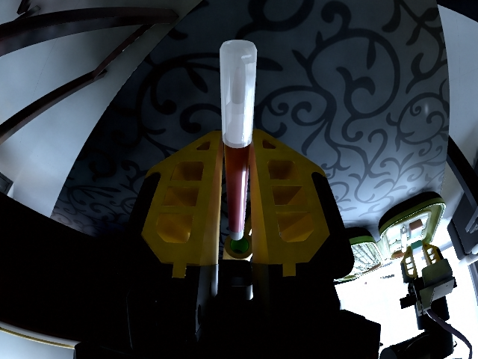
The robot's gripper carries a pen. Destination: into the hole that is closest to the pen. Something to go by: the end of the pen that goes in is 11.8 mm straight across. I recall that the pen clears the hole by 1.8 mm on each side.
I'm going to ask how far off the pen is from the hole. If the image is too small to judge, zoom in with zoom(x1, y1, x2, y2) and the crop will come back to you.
zoom(180, 180, 280, 280)
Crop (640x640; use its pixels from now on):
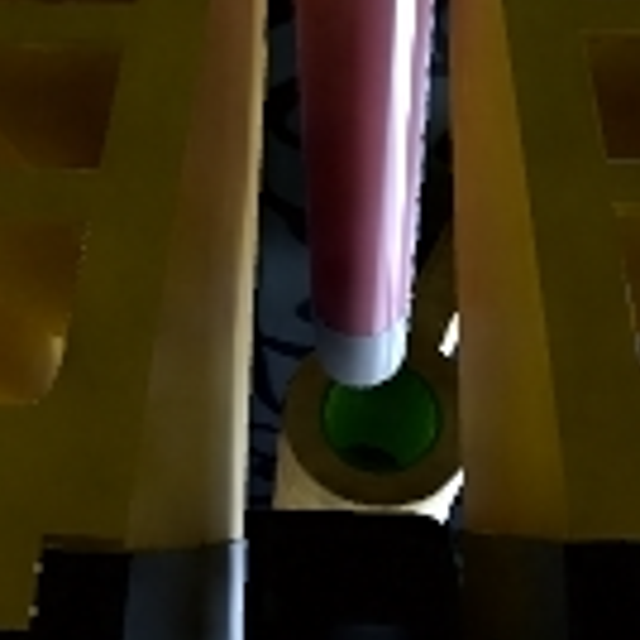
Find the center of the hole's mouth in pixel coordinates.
[380, 415]
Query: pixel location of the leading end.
[359, 348]
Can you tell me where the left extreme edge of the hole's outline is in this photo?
[326, 403]
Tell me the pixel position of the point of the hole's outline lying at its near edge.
[369, 466]
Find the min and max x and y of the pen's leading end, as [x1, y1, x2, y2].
[315, 308, 404, 389]
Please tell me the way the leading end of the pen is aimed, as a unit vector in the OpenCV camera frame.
[-0.01, 0.62, 0.78]
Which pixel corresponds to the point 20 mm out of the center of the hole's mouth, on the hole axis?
[395, 356]
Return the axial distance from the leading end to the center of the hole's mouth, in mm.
22.1 mm
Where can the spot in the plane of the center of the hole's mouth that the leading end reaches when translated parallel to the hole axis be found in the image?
[347, 415]
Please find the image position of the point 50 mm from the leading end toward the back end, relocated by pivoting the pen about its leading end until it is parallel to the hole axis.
[402, 128]
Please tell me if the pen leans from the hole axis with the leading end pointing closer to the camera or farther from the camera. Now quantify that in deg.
Farther, 1 deg
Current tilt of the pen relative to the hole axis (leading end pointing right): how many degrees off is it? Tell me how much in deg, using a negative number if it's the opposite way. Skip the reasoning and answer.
4
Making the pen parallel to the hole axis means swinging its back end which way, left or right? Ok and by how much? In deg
Right, 4 deg
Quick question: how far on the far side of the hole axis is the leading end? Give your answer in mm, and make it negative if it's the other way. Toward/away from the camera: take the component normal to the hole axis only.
-1.0
